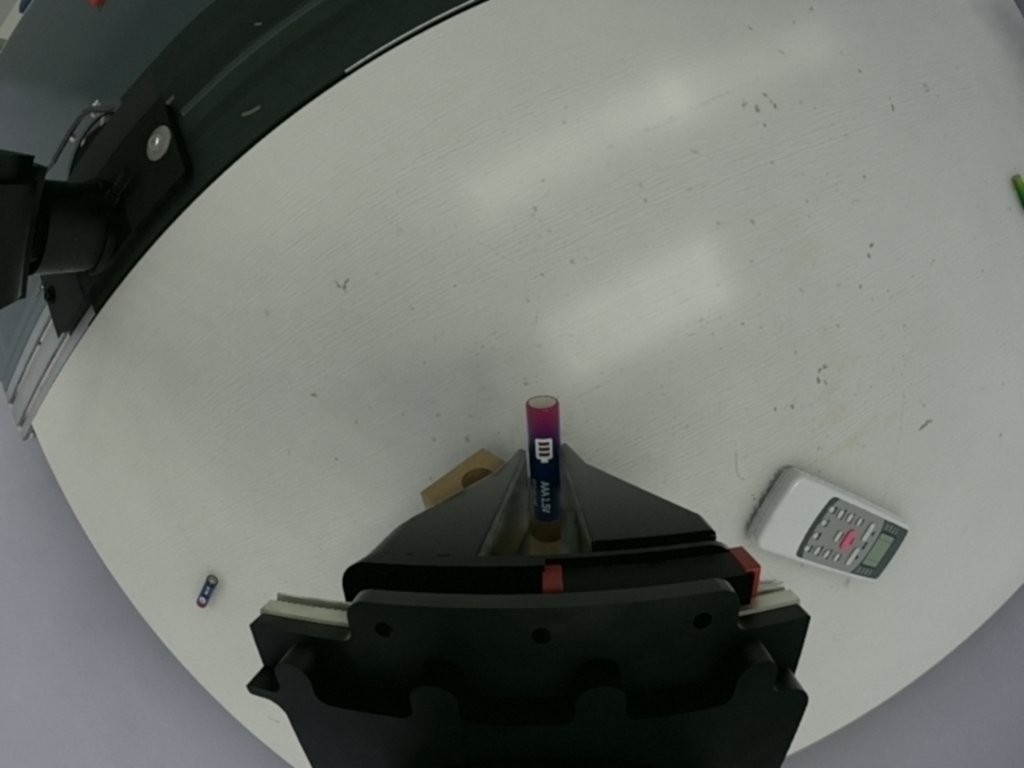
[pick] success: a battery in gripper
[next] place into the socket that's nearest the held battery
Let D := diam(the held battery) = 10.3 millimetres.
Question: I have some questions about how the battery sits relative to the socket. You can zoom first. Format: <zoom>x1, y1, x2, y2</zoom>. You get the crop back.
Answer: <zoom>480, 450, 630, 600</zoom>
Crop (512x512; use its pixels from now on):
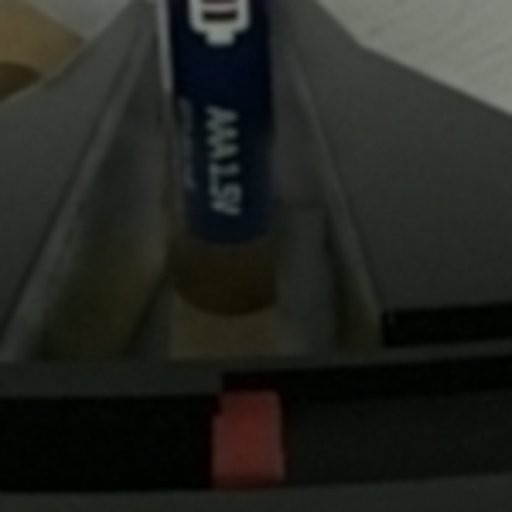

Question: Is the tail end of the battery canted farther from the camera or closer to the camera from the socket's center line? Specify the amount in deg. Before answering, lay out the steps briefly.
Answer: If it were straight, the battery would be seen about 38° from end-on
It's seen about 49° from end-on
Its tail end leans 49 - 38 = 11° farther from the camera, so its leading end points closer to the camera
=> 11° farther

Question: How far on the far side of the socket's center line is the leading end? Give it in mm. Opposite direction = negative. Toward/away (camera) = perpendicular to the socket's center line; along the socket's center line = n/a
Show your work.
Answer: Leading end at (230, 225), socket at (232, 263)
Gap along the axis ≈ 4.1 mm
Pushed straight in, it lands at (231, 249)
Its miss has a component of 13.1 px farther from the camera
Scale that way ≈ 7.6 px/mm
Offset = 13.1 / 7.6 = 1.7 mm
=> 1.7
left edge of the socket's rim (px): (165, 264)
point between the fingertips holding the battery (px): (226, 122)
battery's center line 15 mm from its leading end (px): (225, 108)
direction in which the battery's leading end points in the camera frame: [0.08, 0.91, 0.41]
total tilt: 10°
